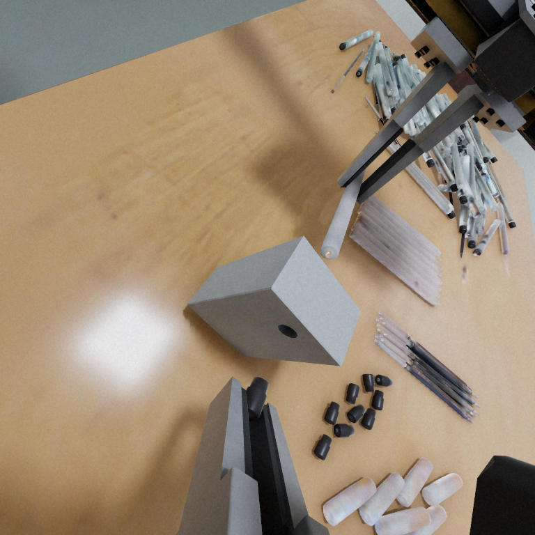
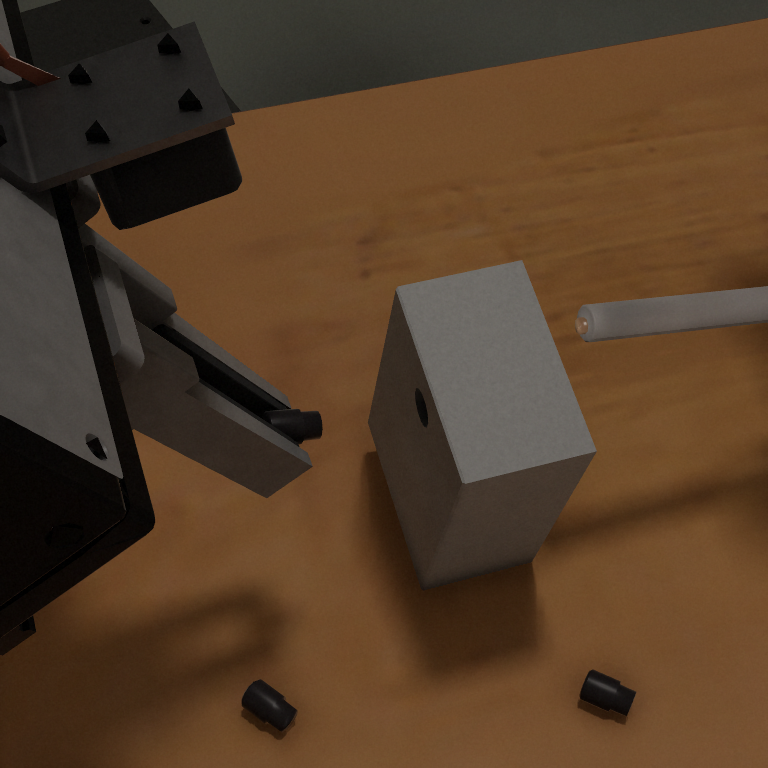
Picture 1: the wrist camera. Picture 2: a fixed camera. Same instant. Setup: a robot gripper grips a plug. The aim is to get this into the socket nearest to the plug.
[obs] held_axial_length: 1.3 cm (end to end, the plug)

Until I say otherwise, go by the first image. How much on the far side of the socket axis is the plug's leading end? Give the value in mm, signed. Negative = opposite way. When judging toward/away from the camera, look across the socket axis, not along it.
-2

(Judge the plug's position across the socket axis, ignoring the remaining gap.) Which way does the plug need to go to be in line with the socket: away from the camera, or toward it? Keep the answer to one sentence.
It needs to go away from the camera.

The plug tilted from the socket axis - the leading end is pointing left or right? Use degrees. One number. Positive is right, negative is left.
-5

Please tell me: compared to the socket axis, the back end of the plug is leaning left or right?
Right

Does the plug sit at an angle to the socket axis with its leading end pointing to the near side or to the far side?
Far side
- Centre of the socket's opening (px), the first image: (287, 331)
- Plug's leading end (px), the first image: (261, 382)
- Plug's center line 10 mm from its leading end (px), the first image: (250, 407)
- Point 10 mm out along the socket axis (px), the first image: (277, 350)
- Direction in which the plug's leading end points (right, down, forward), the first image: [0.35, -0.59, 0.73]
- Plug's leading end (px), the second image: (317, 424)
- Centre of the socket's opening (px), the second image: (421, 407)
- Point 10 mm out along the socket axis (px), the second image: (380, 417)
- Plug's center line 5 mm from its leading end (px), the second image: (296, 426)
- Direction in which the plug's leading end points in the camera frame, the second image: [0.93, -0.07, 0.37]
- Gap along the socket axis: 25 mm
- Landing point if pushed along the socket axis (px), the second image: (420, 400)
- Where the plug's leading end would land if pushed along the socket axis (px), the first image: (288, 329)

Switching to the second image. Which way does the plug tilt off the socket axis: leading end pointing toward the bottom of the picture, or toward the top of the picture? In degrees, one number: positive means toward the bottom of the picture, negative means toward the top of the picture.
+8

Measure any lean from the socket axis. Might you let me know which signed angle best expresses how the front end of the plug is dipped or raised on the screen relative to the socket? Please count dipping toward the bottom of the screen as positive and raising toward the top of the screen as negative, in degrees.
+8°
